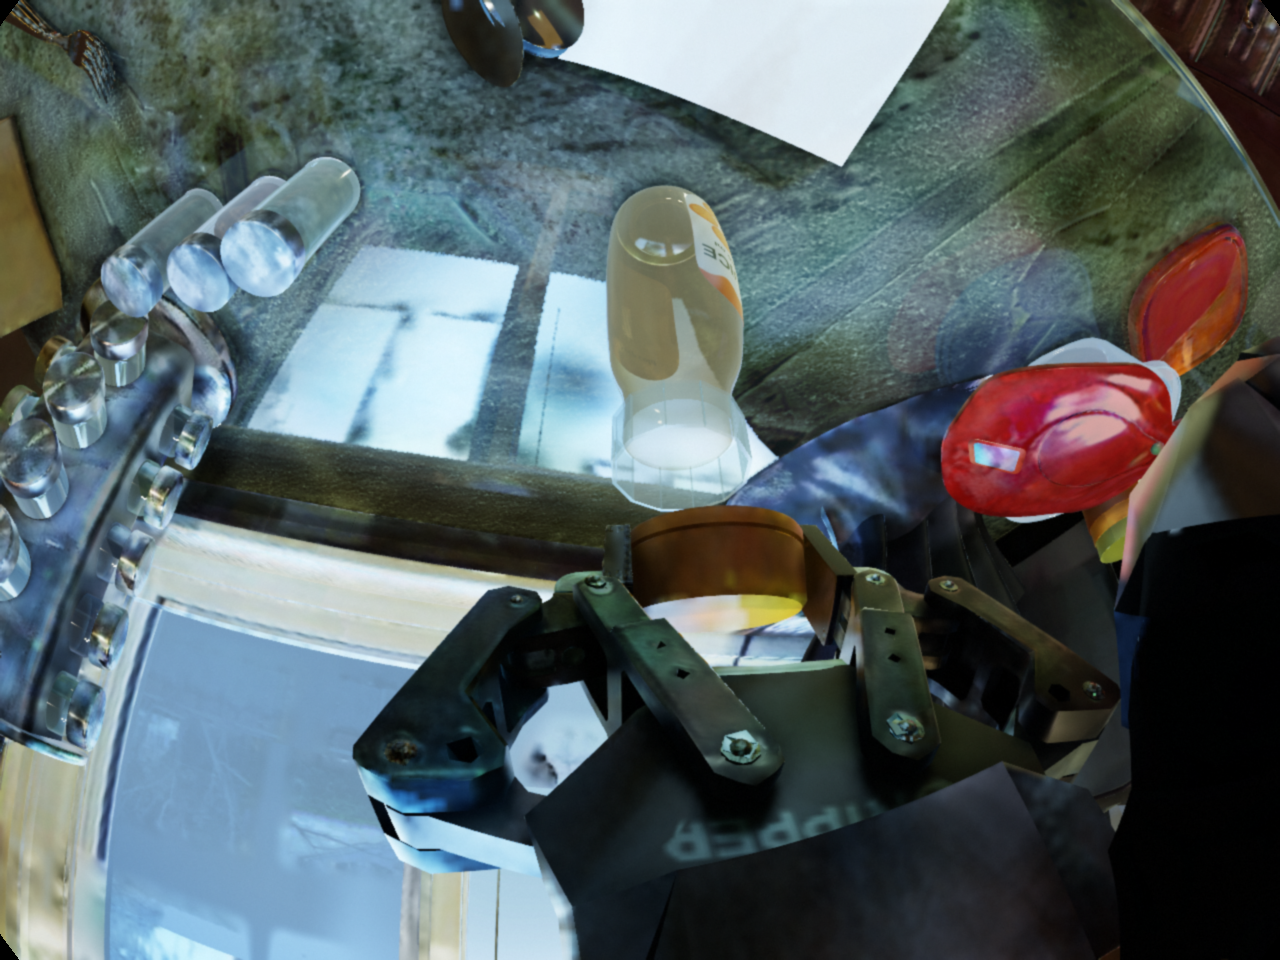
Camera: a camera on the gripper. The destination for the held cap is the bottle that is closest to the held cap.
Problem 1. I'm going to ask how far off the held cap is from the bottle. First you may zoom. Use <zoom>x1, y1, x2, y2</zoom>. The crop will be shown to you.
<zoom>510, 270, 890, 650</zoom>
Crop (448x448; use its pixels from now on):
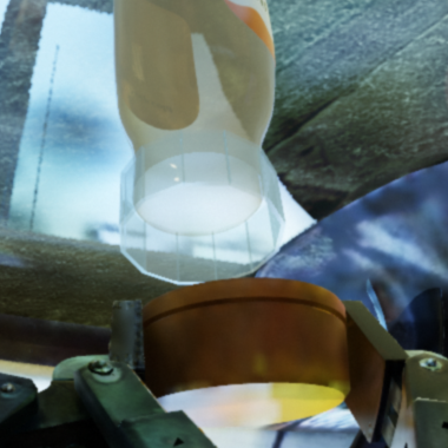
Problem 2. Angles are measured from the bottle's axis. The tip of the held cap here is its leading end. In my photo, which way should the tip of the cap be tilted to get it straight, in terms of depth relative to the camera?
Away from the camera
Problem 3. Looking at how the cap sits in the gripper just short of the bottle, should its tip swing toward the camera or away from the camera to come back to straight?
Its tip should swing 10° away from the camera.
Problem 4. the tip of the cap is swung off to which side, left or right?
right
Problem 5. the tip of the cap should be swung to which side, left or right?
left
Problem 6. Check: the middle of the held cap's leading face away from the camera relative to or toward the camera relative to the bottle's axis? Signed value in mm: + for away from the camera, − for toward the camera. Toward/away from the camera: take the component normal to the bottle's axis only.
-0.9
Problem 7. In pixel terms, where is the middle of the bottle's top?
(202, 238)
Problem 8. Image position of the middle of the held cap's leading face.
(240, 318)
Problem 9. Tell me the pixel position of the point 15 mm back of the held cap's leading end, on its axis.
(243, 374)
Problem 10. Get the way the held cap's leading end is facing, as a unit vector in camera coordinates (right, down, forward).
[0.00, -0.89, 0.46]
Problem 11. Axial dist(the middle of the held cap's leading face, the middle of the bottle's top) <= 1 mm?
no
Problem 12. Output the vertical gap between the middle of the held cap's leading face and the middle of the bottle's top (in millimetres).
27.9
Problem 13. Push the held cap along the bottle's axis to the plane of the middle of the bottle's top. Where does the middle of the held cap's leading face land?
(231, 233)
